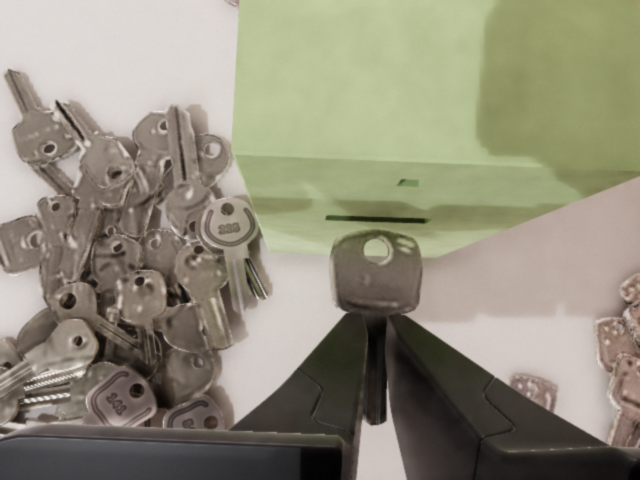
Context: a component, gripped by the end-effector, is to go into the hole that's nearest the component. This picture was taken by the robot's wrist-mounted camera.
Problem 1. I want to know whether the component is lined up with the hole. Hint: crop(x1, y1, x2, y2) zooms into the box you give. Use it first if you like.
crop(230, 180, 530, 480)
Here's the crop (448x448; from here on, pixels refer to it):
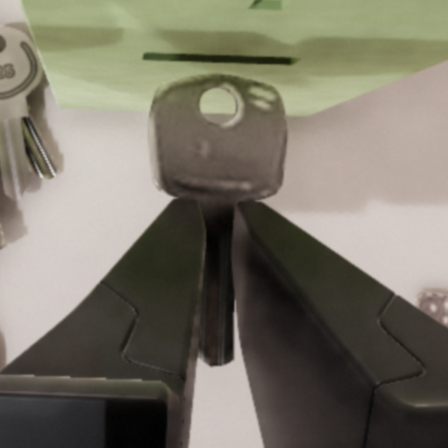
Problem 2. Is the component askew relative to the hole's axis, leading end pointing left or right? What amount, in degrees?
1 degree right
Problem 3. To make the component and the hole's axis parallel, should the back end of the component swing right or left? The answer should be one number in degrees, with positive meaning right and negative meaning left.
1
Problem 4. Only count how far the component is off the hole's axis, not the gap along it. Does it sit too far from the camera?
No.
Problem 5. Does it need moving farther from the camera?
Yes.
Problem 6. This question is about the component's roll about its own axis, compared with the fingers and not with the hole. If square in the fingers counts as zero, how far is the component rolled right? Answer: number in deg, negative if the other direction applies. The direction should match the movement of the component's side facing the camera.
2
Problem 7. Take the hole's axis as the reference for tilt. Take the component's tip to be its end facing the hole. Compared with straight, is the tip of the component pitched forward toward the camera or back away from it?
The tip is pitched back away from the camera.
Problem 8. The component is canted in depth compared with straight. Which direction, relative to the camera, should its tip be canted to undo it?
Toward the camera
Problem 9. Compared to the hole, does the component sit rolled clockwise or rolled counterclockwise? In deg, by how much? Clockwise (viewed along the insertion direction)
1 degree counterclockwise
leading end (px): (218, 74)
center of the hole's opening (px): (220, 59)
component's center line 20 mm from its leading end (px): (217, 193)
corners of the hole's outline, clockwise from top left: (144, 52), (303, 57), (292, 65), (141, 60)
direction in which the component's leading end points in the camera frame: [0.04, -0.98, 0.19]
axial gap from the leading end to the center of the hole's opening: 0.4 cm
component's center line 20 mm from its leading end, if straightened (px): (218, 193)
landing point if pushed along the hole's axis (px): (218, 53)
